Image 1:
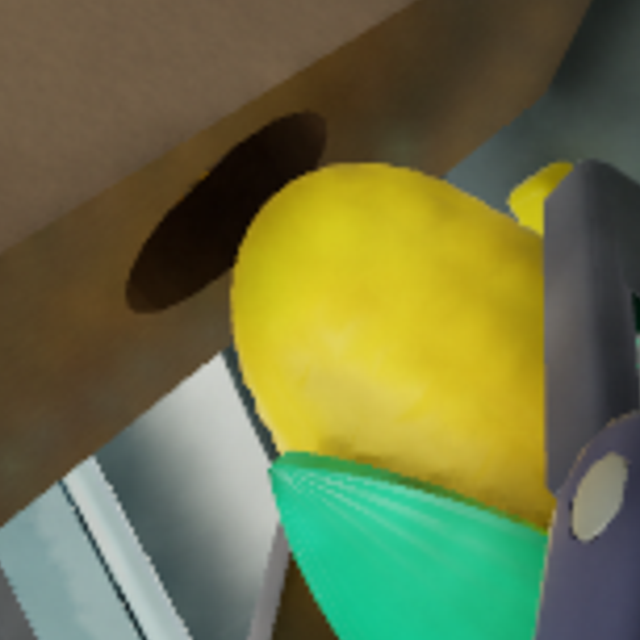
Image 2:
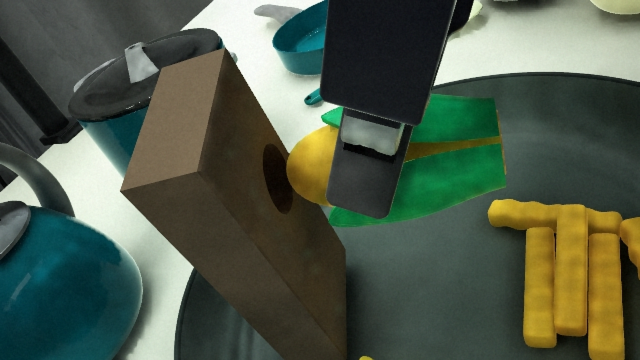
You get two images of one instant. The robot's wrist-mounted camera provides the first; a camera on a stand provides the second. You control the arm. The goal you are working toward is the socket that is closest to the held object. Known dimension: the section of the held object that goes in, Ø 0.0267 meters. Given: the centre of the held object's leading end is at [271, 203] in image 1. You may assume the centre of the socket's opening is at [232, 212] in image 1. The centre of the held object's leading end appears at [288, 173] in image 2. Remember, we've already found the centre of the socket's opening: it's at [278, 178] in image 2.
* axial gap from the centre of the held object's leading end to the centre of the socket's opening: 3 mm

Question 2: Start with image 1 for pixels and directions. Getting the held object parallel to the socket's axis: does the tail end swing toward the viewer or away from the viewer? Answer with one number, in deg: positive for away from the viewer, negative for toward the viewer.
-4
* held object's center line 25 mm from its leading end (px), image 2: [351, 162]
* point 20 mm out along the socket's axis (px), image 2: [328, 166]
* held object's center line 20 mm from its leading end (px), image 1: [408, 342]
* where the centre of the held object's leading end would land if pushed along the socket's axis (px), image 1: [252, 184]
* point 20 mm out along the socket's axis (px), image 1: [365, 346]
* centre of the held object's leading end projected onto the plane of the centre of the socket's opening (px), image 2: [281, 175]

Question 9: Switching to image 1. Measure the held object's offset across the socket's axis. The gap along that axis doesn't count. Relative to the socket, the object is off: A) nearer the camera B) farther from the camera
A

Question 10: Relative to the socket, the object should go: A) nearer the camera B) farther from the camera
B
